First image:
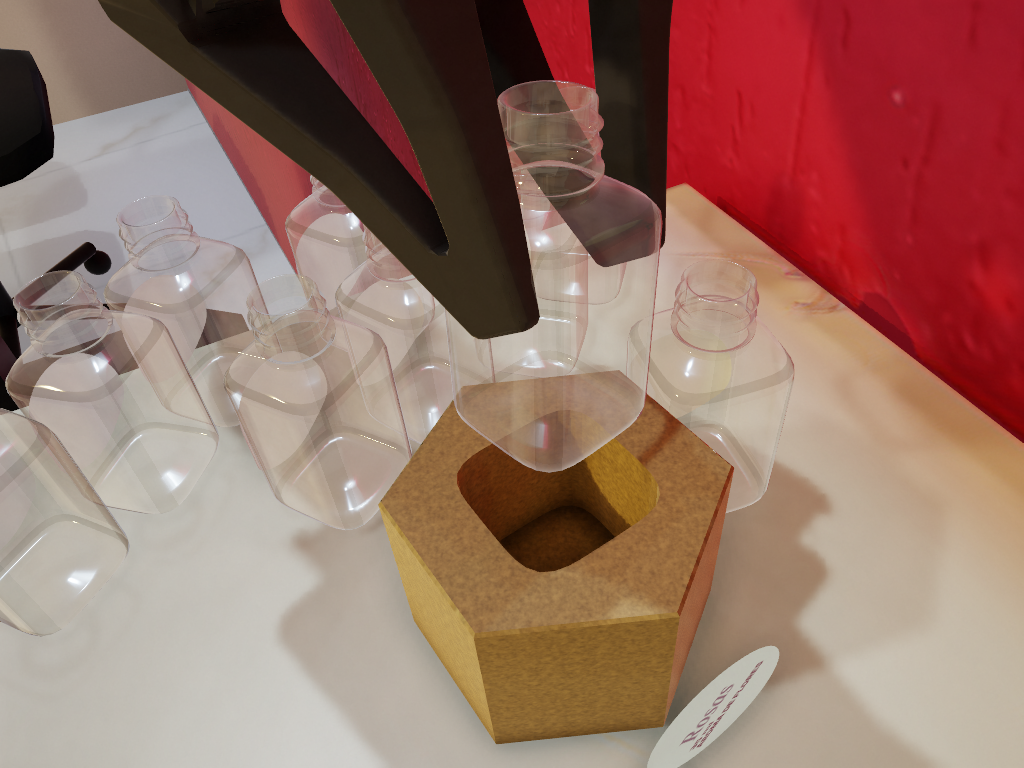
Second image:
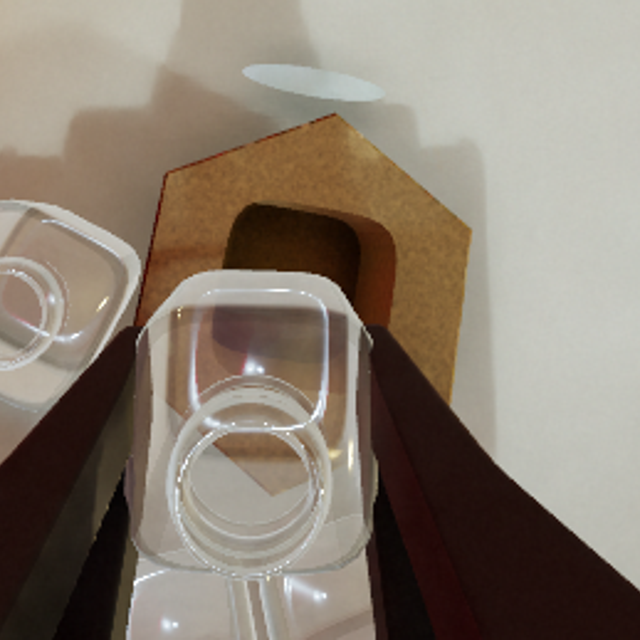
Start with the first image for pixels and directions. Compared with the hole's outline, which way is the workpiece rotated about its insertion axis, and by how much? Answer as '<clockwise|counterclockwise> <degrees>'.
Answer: counterclockwise 9

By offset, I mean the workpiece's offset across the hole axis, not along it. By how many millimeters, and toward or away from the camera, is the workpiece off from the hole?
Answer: 13.0 mm away from the camera.

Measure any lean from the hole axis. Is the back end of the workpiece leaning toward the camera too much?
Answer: No

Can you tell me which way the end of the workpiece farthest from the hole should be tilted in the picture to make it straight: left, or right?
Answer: Left

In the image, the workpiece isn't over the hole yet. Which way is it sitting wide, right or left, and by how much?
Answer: Left, 0.6 mm

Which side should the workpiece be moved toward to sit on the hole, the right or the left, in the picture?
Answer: right

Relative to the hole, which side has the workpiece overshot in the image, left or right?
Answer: Left
